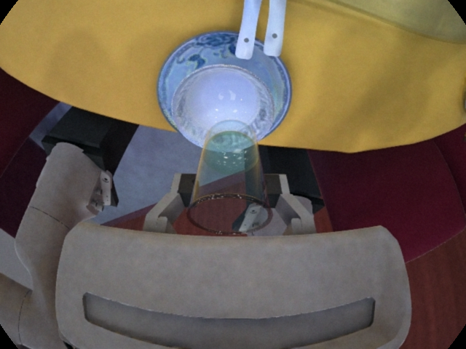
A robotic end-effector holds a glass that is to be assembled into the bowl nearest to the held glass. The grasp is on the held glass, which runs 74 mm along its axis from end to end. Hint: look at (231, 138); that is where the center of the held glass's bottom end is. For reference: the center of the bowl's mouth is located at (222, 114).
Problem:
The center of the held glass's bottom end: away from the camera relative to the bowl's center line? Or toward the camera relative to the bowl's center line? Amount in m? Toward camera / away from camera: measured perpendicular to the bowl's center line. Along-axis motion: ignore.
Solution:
0.0115 m toward

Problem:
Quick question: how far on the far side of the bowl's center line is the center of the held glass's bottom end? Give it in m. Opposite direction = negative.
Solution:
-0.0115

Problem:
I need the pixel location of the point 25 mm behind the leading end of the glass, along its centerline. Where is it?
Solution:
(230, 160)

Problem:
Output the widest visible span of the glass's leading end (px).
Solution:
48

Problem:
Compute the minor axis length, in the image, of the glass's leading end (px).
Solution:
37

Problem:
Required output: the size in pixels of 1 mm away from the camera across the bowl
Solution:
0.8

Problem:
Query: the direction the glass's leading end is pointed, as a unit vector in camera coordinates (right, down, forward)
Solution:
[0.01, -0.77, 0.64]

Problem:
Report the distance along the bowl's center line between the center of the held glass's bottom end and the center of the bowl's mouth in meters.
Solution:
0.0534 m

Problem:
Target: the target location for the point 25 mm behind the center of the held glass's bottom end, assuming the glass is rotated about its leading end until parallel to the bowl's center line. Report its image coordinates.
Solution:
(230, 160)

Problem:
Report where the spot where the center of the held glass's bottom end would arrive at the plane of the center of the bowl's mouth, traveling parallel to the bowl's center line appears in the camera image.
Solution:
(231, 106)
